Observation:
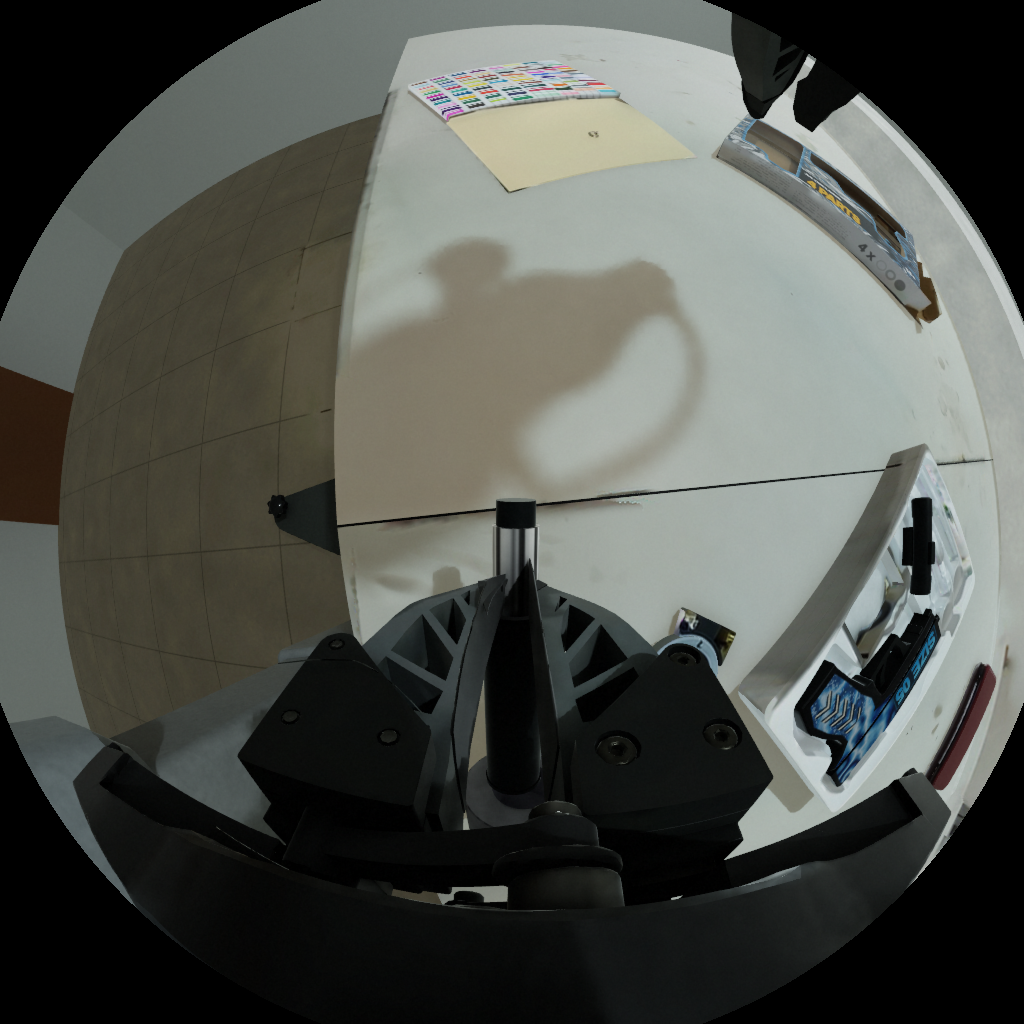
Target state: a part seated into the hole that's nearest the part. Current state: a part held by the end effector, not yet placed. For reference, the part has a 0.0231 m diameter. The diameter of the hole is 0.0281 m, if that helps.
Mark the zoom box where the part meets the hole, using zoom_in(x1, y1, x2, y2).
zoom_in(340, 590, 630, 880)
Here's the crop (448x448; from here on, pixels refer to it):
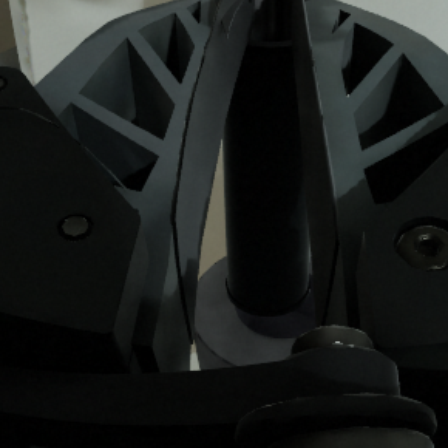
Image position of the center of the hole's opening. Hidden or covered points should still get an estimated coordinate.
(283, 302)
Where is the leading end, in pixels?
(267, 287)
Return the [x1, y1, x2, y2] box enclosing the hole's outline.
[235, 269, 332, 338]
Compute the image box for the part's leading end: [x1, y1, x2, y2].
[225, 260, 309, 317]
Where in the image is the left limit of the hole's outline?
(234, 302)
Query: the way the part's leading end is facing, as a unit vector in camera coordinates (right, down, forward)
[-0.01, 0.99, 0.13]
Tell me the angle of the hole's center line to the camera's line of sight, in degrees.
38°
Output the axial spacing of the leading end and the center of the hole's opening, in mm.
10.2 mm
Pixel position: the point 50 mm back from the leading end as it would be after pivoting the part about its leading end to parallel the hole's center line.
(264, 152)
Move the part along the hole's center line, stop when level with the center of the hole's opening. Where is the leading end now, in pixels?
(268, 308)
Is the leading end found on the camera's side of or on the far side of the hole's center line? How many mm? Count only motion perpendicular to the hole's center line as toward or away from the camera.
Camera's side, 2.6 mm
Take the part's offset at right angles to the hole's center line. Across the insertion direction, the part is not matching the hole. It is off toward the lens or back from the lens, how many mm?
Toward the lens, 2.6 mm.
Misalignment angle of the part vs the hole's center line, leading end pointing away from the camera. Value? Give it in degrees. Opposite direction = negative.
-2
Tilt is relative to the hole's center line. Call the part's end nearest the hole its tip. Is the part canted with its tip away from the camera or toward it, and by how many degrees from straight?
Tip toward the camera, 2°
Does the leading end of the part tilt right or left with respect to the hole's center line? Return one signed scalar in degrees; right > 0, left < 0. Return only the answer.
-1
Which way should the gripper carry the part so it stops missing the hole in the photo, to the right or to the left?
It should carry it to the right.
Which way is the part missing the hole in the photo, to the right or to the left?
It's missing it to the left.
